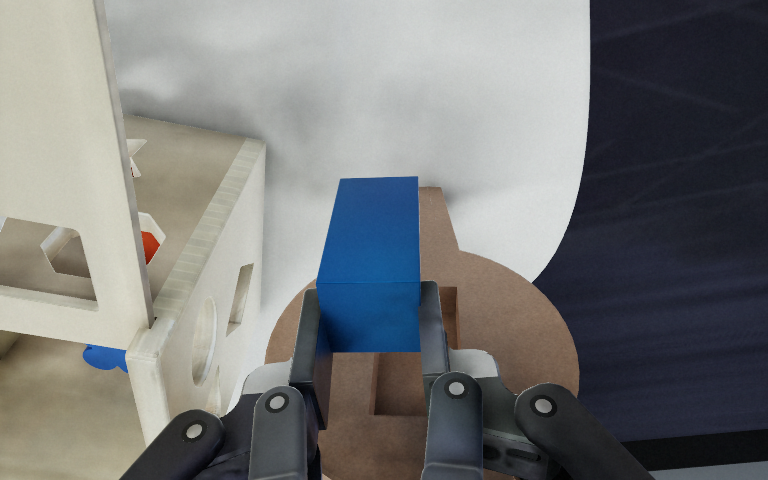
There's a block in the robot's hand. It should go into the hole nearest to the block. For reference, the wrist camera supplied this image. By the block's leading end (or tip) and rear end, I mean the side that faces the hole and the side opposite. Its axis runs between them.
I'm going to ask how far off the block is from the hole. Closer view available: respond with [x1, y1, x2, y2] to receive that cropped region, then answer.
[190, 170, 500, 480]
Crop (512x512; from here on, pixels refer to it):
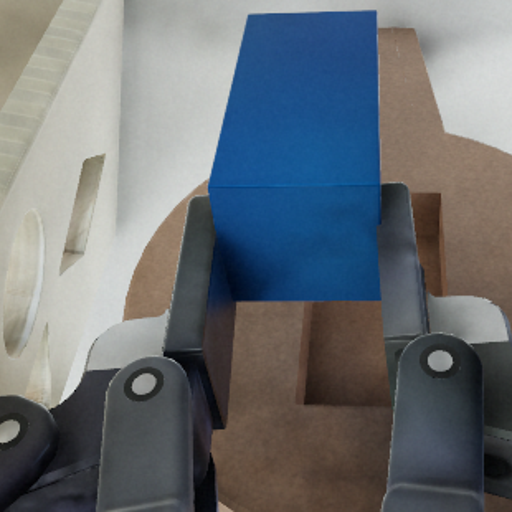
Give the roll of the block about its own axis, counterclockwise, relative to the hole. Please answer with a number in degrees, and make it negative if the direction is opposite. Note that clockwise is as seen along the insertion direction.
+1
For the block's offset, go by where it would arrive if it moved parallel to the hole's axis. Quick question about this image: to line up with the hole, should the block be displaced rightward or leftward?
It should be displaced rightward.
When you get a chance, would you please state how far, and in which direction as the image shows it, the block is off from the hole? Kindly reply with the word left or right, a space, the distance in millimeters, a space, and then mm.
left 13.0 mm
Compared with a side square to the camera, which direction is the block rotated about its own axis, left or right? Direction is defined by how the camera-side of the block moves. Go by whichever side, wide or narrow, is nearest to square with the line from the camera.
left
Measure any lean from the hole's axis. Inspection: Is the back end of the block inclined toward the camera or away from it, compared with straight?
The back end is inclined 3° away from the camera.
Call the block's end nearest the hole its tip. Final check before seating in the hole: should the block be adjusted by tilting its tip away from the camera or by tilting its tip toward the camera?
It should be adjusted by tilting its tip 3° away from the camera.
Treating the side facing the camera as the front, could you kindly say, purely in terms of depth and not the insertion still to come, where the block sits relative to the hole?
Behind it
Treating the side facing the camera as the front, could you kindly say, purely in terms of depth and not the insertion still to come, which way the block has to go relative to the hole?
Toward the front
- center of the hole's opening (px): (376, 286)
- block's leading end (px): (313, 197)
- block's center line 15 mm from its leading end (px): (308, 142)
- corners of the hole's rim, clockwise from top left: (315, 192), (440, 192), (455, 408), (294, 404)
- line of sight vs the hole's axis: 39°
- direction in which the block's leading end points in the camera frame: [0.06, 0.80, 0.59]
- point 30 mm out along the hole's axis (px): (374, 195)
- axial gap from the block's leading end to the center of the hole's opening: 28.3 mm
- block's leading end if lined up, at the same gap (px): (374, 201)
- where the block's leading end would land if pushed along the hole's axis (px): (320, 281)
